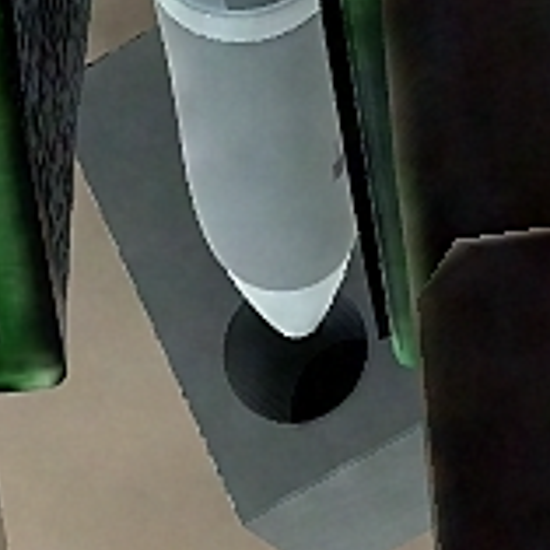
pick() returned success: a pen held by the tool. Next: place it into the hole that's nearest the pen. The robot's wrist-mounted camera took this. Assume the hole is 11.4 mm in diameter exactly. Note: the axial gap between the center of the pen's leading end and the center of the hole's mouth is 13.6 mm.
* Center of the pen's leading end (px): (296, 316)
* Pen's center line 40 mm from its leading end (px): (256, 46)

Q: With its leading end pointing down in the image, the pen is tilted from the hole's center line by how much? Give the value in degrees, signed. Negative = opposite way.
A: 6.5
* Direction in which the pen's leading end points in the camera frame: [0.11, 0.54, 0.84]

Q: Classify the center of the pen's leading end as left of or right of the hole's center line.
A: Right

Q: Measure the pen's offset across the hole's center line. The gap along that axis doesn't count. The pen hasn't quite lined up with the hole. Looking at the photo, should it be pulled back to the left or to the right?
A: It should be pulled back to the left.

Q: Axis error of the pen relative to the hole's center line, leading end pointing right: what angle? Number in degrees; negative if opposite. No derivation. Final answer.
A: -13.0

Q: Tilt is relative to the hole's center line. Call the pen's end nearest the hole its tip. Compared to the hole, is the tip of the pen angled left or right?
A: Left.
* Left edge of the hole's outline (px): (222, 355)
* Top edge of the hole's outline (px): (292, 275)
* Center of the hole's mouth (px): (294, 348)

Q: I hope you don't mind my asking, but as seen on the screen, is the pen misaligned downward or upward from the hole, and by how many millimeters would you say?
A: Downward, 2 mm

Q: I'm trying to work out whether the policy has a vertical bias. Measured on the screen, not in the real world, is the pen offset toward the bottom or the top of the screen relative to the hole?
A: Bottom
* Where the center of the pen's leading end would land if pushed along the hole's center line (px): (347, 365)
